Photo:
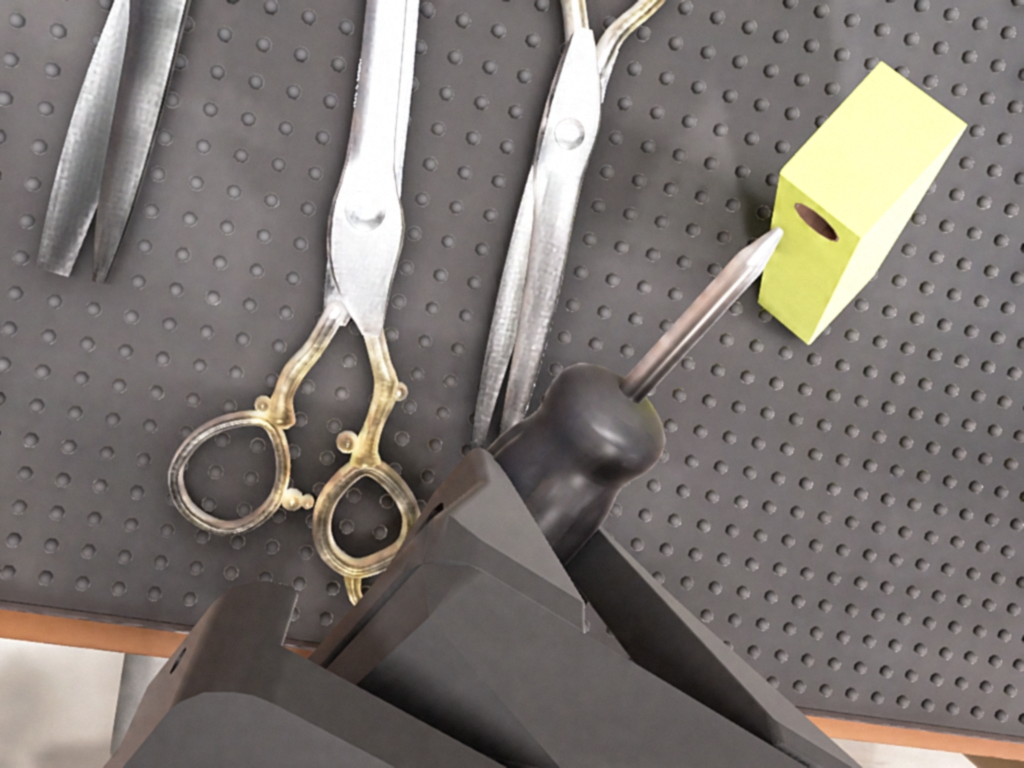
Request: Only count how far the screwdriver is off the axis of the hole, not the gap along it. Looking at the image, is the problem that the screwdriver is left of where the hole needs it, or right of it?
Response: It's left of it.
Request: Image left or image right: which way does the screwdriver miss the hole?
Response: Image left
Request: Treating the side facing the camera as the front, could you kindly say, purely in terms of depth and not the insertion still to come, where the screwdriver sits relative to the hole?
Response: In front of it
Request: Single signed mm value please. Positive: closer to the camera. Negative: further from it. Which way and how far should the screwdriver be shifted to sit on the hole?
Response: -3.8
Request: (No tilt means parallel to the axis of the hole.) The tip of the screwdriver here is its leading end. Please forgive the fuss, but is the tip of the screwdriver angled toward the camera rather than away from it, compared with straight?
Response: Yes
